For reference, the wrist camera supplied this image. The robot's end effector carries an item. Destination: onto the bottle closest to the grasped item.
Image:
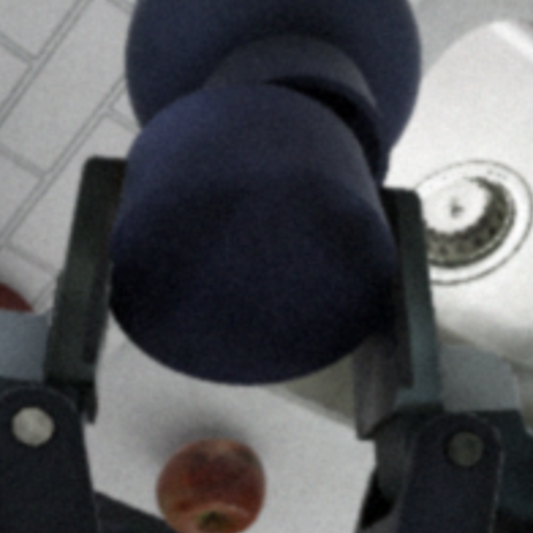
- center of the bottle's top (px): [295, 163]
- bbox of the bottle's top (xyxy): [198, 75, 390, 241]
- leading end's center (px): [244, 191]
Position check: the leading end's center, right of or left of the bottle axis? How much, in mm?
left, 9.7 mm
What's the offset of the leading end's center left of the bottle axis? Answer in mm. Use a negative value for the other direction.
9.7
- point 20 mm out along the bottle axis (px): [308, 221]
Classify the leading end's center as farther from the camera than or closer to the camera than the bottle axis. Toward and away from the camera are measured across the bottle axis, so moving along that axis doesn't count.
closer
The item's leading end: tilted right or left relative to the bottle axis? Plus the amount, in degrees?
right, 1°
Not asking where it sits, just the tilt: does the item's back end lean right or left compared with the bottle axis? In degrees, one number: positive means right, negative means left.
-1
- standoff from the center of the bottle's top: 13.3 mm
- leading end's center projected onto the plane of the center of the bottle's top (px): [241, 154]
